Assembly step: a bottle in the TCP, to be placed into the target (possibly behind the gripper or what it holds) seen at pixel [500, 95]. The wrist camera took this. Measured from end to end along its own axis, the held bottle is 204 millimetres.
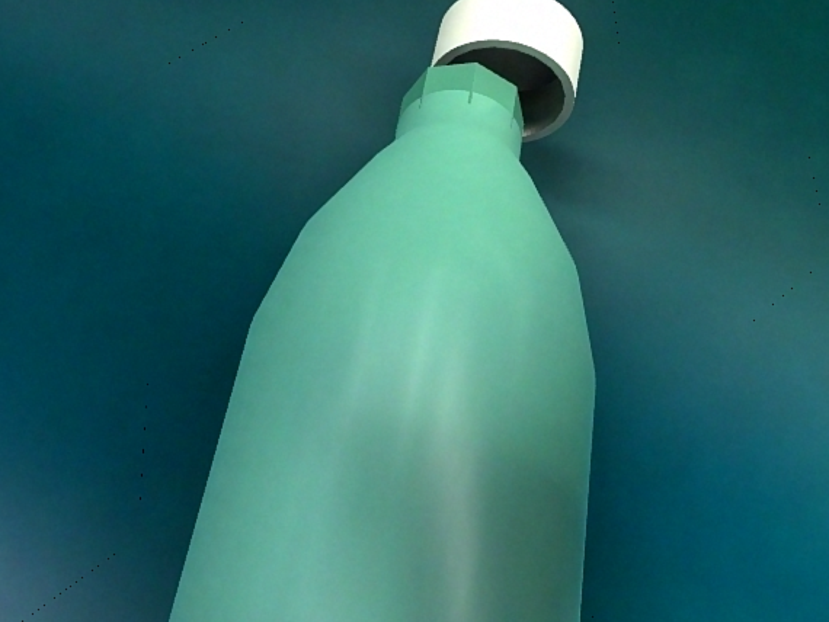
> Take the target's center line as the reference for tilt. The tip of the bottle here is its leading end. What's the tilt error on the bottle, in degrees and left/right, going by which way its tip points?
2° left

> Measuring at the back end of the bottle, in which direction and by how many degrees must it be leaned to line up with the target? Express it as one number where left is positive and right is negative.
+2°

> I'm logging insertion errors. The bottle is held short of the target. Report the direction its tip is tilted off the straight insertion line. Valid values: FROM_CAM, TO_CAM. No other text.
FROM_CAM

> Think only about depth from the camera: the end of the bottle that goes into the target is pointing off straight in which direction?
Away from the camera

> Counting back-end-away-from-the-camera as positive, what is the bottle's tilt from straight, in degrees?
-7 degrees

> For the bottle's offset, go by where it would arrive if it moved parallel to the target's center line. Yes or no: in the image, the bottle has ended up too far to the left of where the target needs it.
Yes

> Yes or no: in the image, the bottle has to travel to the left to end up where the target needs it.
No

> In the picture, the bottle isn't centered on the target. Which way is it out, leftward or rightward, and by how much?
Leftward, 7 mm
